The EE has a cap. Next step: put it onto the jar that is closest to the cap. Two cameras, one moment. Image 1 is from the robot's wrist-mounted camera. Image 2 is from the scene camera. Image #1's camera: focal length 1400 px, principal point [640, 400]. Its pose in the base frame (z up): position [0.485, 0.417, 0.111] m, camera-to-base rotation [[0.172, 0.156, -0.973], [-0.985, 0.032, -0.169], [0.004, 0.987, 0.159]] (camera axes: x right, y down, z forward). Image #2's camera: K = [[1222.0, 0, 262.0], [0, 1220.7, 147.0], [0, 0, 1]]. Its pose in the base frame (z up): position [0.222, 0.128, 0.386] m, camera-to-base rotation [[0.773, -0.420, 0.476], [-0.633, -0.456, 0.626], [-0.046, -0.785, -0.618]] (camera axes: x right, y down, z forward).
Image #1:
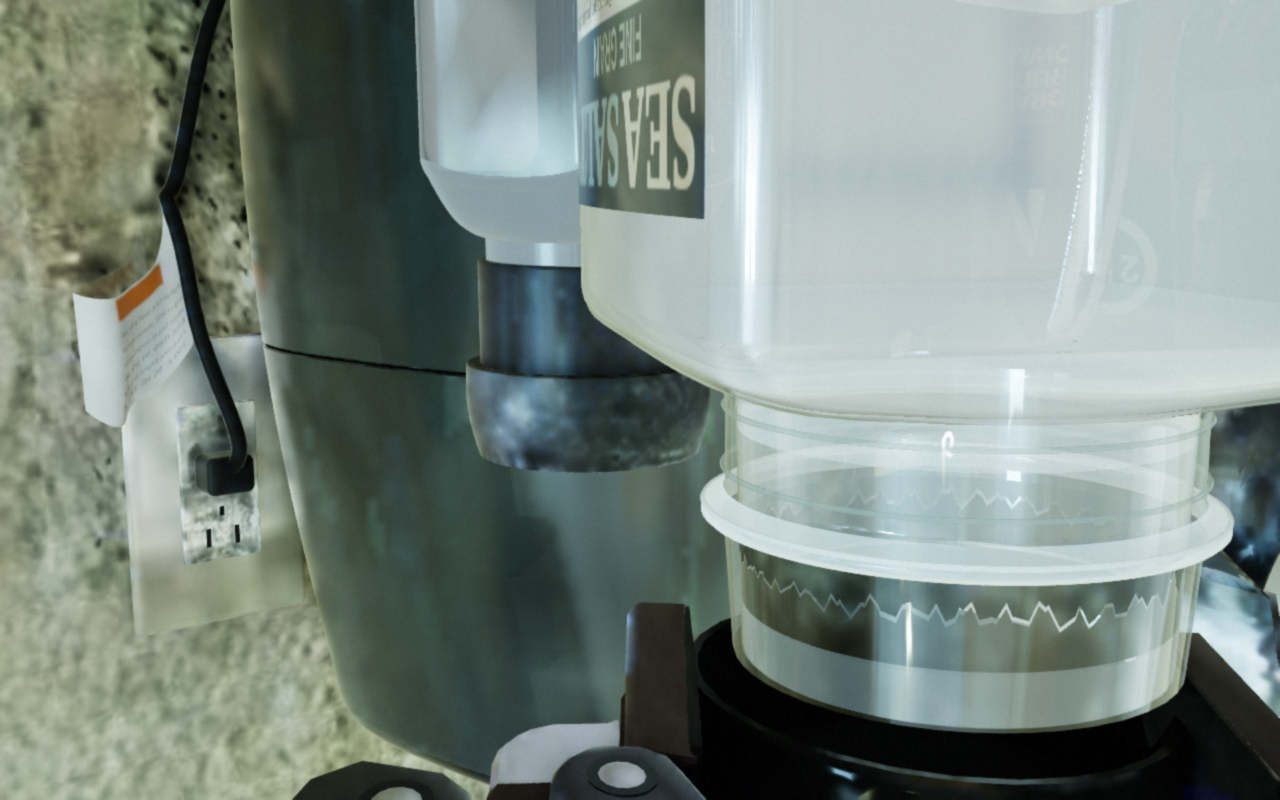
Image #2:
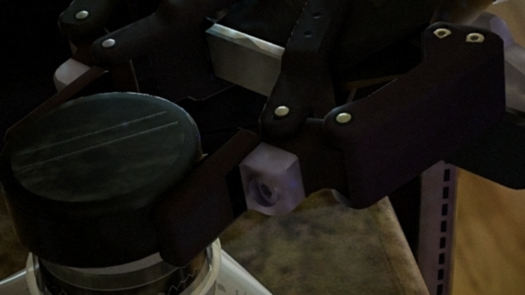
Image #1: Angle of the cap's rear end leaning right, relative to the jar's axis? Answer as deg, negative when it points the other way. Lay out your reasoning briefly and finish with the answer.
Leading end at [928, 677]
10 mm back along its center line: [920, 761]
If it were straight, that would be at [926, 762]
The difference has a component of 6.1 px left
At about 9.13 px/mm, that's 6.1 / 9.13 = 0.7 mm
Its rear end leans asin(0.7 / 10) = 4° that way, so its leading end points right
=> -4
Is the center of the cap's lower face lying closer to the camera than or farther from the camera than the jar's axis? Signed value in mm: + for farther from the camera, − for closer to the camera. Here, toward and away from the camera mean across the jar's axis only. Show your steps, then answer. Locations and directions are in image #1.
Image #1: leading end at [928, 677], jar at [951, 647]
Image #2: leading end at [110, 203], jar at [117, 216]
Let g be the gap along the axis, d the offset away from image #1's camera, and s the offset to the right in image #1
s ≈ -2.4 mm
In image #1 it looks 3.4 mm out along the axis: 0.95 g - 0.32 d = 3.4
In image #2 it looks -1.2 mm across the axis (right is positive): -0.64 d + 0.77 s = -1.2
Solving: g = 3.2 mm, d = -1.0 mm
=> -1.0
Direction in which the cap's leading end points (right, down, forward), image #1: [0.06, -0.98, -0.17]
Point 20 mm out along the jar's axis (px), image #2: [108, 160]
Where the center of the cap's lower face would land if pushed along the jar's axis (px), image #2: [112, 212]
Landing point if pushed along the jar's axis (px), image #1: [929, 648]
